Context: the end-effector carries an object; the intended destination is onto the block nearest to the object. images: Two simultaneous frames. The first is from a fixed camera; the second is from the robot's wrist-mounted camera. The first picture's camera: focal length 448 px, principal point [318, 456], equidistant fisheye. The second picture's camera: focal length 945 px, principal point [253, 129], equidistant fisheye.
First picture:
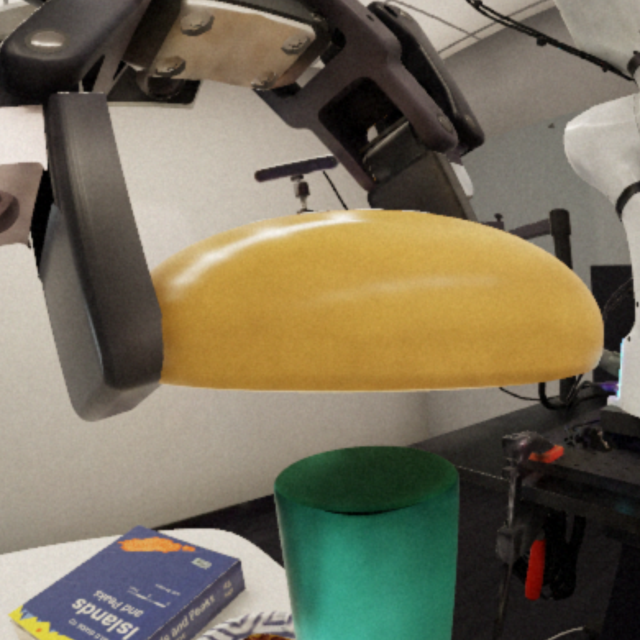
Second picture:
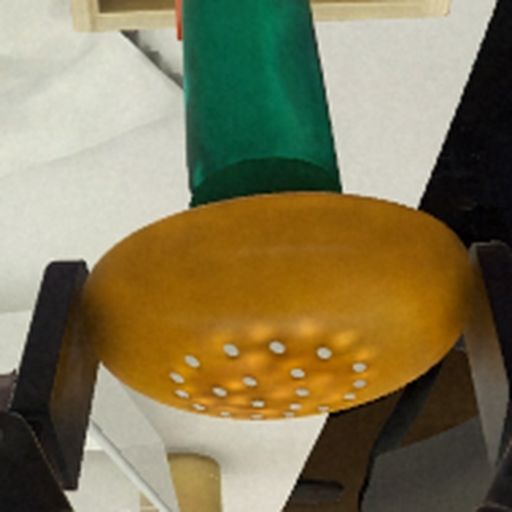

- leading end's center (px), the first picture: [358, 345]
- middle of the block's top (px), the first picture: [366, 469]
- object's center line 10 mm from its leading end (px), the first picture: [356, 281]
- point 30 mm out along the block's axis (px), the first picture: [351, 282]
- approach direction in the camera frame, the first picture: [0.09, 0.95, 0.29]
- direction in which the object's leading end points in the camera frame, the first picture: [0.04, 0.94, 0.35]
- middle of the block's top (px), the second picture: [266, 206]
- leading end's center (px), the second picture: [277, 293]
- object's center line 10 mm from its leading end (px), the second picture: [282, 343]
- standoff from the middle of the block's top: 20.2 mm
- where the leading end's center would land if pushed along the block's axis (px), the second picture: [268, 206]
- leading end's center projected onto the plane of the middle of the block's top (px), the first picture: [366, 469]
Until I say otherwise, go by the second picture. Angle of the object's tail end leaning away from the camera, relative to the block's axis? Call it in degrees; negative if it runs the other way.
5
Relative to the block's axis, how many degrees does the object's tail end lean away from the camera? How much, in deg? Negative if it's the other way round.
5
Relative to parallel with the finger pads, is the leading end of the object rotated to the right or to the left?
left
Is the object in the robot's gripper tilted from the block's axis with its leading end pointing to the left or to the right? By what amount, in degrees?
0 degrees
